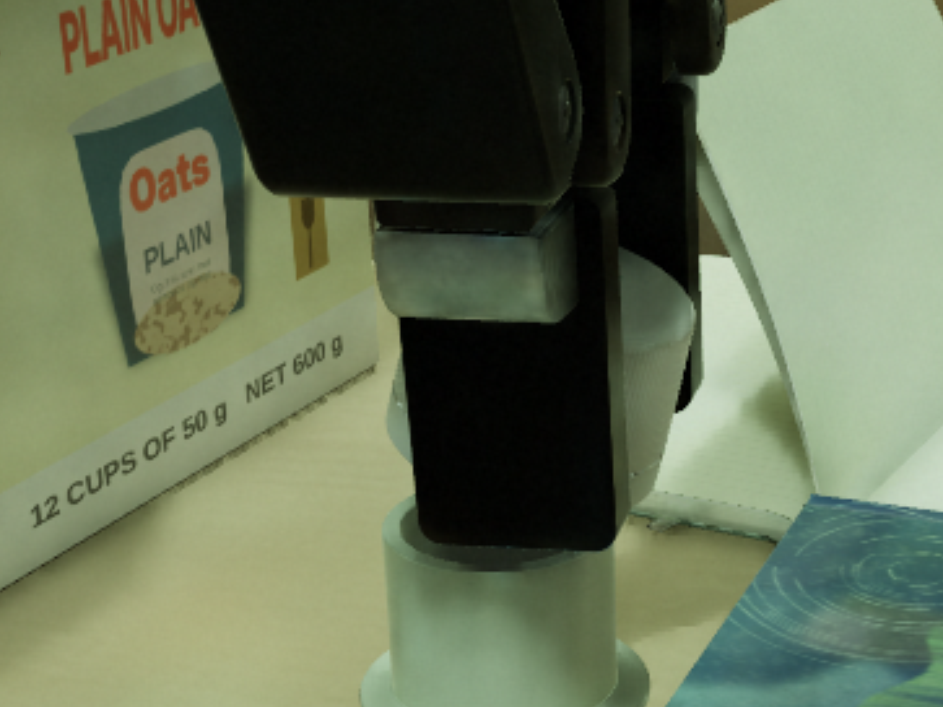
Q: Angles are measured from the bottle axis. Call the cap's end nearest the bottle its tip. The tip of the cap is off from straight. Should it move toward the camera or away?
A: toward

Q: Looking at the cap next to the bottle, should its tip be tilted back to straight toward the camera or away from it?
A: Its tip should be tilted back toward the camera.

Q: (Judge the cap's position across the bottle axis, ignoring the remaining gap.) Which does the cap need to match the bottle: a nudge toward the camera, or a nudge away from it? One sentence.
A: It needs a nudge toward the camera.

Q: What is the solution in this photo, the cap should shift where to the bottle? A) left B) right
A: A

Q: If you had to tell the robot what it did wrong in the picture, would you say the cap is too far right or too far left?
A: I'd say it's too far right.

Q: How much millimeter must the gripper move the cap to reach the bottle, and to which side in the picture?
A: 3 mm to the left

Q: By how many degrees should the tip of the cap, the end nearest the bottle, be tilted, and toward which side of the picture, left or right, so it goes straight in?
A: 14° to the right

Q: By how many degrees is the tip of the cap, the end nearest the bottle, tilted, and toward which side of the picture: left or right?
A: 14° to the left
